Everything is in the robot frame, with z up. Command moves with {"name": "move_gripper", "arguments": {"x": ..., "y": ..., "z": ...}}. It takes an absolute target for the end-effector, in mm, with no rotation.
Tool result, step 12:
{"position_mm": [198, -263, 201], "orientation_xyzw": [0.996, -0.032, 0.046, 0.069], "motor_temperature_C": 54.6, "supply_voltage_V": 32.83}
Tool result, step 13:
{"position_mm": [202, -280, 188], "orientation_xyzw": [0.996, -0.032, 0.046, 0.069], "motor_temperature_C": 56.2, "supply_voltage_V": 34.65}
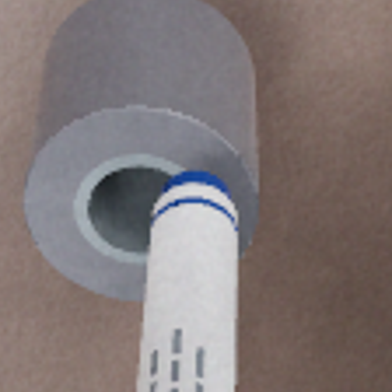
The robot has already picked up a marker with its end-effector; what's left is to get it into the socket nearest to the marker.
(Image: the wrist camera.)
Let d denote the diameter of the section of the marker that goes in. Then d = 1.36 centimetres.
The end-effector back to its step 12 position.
{"name": "move_gripper", "arguments": {"x": 198, "y": -263, "z": 201}}
